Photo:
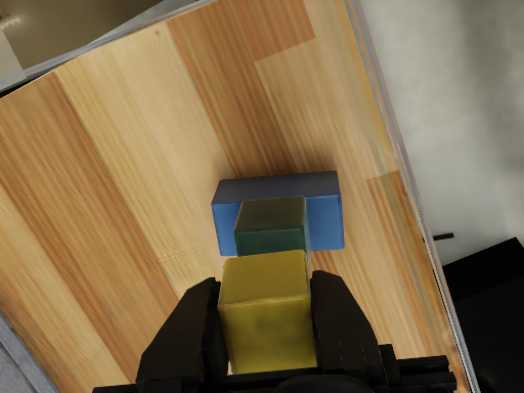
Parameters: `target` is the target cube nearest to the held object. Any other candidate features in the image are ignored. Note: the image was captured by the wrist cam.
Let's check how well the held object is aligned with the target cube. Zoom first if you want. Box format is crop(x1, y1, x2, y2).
crop(150, 130, 380, 360)
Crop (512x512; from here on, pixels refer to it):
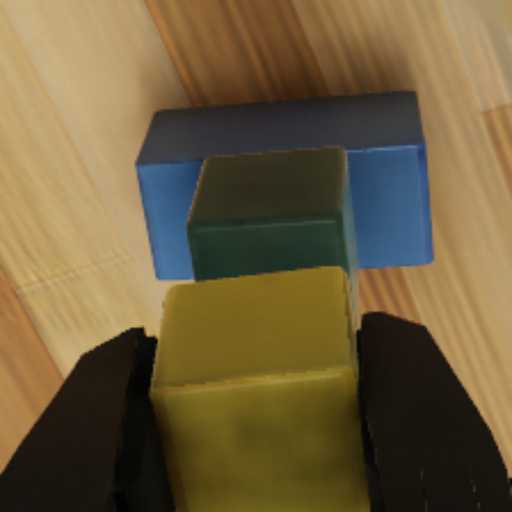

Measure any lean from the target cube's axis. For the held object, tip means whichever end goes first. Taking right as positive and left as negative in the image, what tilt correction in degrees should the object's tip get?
4°

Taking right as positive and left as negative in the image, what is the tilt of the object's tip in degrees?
-4°

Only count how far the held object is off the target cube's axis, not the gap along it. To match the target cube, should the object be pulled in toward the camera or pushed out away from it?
Pushed out

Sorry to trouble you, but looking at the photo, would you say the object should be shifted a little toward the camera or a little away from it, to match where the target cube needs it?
away

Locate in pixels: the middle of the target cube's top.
(272, 291)

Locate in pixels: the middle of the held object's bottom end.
(267, 349)

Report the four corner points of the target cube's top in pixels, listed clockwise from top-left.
(183, 226), (342, 213), (358, 353), (207, 363)

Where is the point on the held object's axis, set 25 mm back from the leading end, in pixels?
(266, 446)

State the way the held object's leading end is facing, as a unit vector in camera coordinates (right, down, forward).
[0.02, -0.41, 0.91]

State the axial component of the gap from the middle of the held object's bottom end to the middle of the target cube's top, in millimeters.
23.7 mm

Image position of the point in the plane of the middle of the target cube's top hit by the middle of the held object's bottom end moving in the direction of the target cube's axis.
(276, 275)

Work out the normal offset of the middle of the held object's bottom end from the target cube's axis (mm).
3.6 mm
